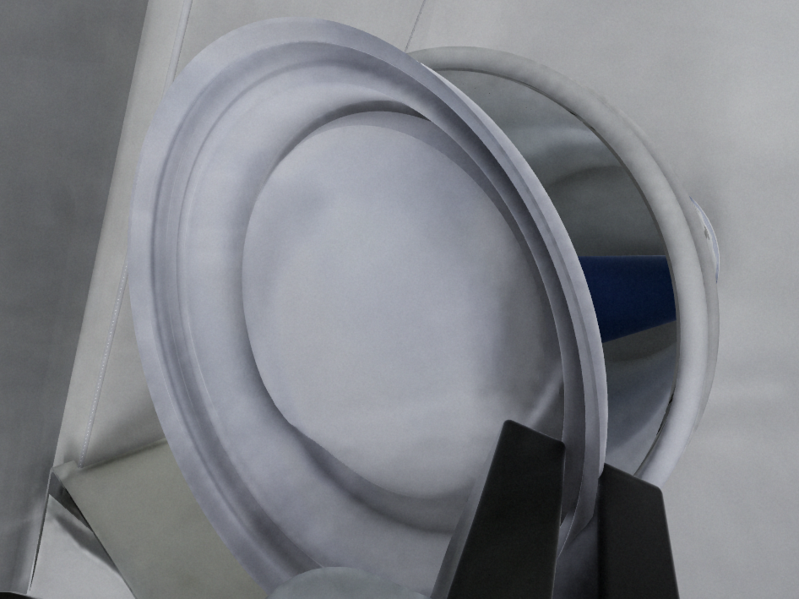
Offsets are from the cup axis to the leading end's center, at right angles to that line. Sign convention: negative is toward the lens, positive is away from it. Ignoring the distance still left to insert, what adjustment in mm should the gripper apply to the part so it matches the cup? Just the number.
-4.1

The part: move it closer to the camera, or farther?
Closer

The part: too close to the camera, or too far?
Too far

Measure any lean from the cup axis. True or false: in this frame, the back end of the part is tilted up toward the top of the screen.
False

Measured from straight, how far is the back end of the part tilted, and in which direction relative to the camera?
5°, away from the camera

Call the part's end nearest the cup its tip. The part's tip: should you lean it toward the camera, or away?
away

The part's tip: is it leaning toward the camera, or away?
toward
